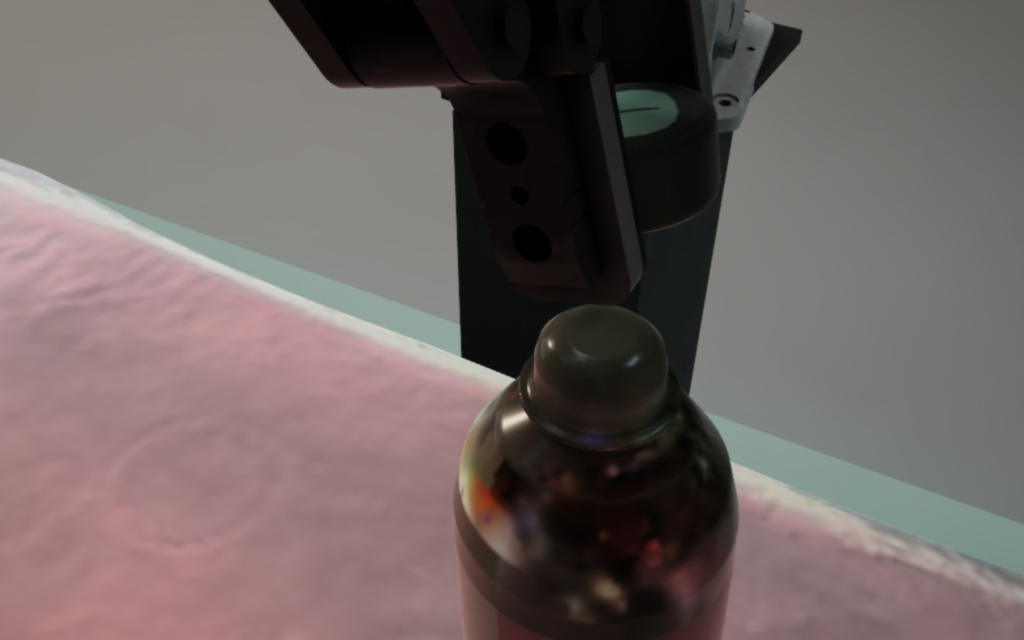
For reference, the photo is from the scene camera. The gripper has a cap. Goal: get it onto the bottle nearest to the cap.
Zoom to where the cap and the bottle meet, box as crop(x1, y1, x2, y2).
crop(440, 90, 840, 490)
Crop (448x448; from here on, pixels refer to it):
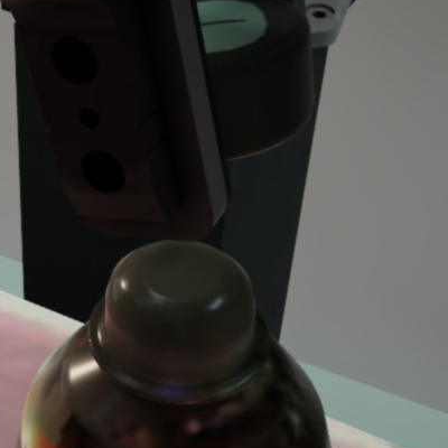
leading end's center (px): (214,119)
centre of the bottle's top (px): (182,273)
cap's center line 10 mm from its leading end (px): (209,58)
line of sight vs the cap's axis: 62°
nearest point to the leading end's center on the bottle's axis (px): (195,110)
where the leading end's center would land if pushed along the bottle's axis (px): (198,283)
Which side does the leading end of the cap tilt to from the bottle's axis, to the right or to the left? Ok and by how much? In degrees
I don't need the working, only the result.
8° right
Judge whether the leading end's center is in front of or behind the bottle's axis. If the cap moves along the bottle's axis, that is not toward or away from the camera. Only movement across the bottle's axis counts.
in front
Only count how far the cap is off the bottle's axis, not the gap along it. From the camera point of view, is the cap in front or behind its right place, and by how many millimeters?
In front, 2 mm
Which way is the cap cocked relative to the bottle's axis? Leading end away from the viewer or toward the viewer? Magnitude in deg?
5° toward
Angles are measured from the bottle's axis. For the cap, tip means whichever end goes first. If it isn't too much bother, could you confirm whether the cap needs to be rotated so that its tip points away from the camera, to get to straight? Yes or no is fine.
Yes
